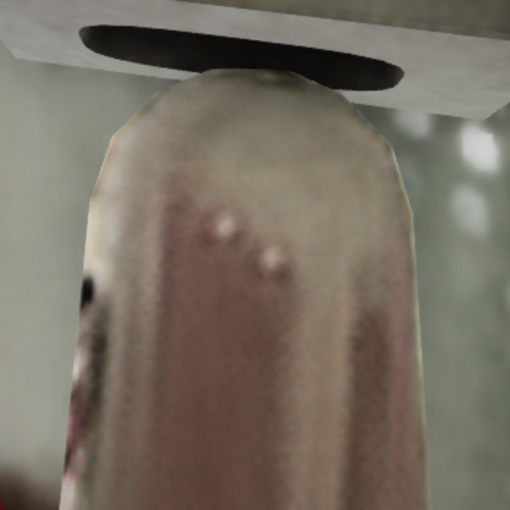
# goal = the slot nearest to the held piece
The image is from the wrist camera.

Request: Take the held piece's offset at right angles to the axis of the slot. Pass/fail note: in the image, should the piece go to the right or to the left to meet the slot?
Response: To the left
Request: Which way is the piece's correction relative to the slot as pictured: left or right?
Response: Left
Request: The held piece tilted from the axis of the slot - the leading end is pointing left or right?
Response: Left
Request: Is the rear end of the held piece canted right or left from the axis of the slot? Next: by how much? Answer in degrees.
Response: Right, 6.3 deg
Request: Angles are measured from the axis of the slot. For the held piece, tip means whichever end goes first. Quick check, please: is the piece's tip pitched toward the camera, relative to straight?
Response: No
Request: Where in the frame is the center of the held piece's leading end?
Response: (250, 75)
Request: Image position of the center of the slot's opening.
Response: (237, 59)
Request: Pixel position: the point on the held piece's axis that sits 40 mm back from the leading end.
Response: (243, 452)
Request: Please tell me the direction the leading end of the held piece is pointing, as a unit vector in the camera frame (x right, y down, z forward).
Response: [0.06, -0.94, 0.34]
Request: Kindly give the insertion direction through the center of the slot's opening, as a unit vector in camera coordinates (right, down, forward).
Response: [0.16, -0.97, 0.19]
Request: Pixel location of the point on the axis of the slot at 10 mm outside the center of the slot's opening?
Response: (224, 143)
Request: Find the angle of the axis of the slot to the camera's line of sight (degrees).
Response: 70.2 deg
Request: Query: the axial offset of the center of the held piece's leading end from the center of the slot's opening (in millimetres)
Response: 1.7 mm
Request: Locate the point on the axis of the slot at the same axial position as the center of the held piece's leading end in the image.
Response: (235, 73)
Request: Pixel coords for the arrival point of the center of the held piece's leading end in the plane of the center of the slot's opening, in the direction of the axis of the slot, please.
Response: (252, 60)
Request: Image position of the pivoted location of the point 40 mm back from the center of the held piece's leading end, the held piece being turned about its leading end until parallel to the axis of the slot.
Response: (197, 440)
